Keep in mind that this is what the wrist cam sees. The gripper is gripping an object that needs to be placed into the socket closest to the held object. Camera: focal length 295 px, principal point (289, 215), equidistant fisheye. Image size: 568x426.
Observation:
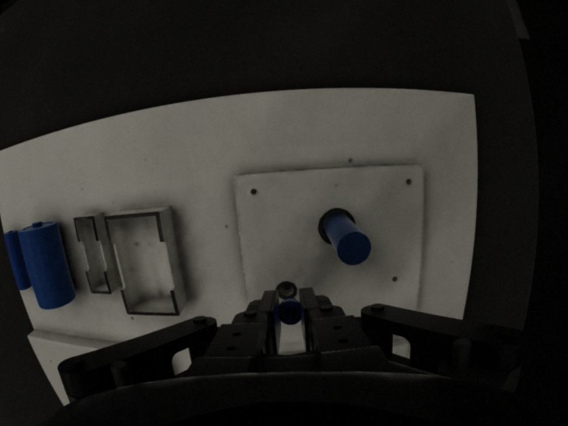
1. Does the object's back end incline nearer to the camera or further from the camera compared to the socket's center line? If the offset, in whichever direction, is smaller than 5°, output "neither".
Nearer
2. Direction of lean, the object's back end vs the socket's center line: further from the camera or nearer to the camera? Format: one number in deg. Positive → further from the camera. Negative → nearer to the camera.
-18
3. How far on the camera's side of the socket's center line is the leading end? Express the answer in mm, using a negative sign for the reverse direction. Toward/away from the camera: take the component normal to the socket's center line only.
-3.4
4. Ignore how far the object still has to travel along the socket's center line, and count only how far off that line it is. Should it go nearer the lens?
Yes
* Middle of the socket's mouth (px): (286, 290)
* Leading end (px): (290, 303)
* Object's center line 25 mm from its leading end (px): (290, 312)
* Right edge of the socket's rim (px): (293, 290)
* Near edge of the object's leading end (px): (290, 296)
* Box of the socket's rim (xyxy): [279, 284, 293, 296]
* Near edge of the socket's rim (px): (286, 284)
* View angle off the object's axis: 10°
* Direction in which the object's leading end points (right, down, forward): [0.00, 0.12, 0.99]
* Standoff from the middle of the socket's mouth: 9.8 mm
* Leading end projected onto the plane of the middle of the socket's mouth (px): (289, 295)
